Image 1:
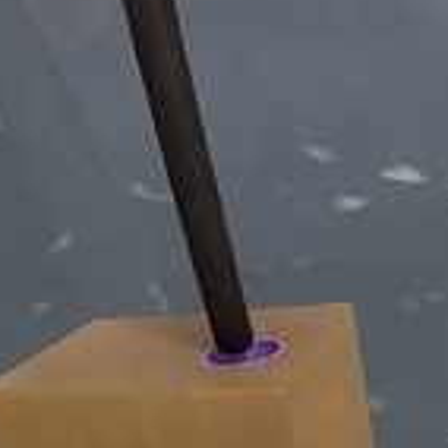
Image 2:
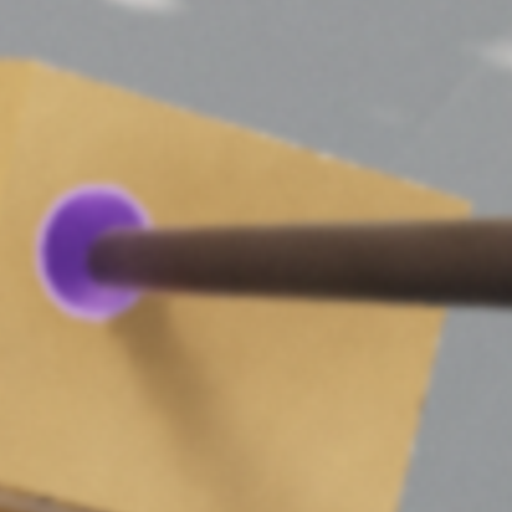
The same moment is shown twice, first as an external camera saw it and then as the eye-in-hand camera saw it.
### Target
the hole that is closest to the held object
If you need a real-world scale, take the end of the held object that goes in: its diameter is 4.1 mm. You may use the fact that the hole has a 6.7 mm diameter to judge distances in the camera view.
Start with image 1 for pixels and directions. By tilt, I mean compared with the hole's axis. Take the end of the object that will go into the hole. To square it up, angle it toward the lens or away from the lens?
Toward the lens
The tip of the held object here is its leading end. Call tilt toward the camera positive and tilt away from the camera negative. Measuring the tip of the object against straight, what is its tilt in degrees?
-1.8°
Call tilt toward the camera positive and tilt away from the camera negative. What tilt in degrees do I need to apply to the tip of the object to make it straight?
+1.8°
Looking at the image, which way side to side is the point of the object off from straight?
Right
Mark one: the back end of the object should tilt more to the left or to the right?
right
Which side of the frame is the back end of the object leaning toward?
Left
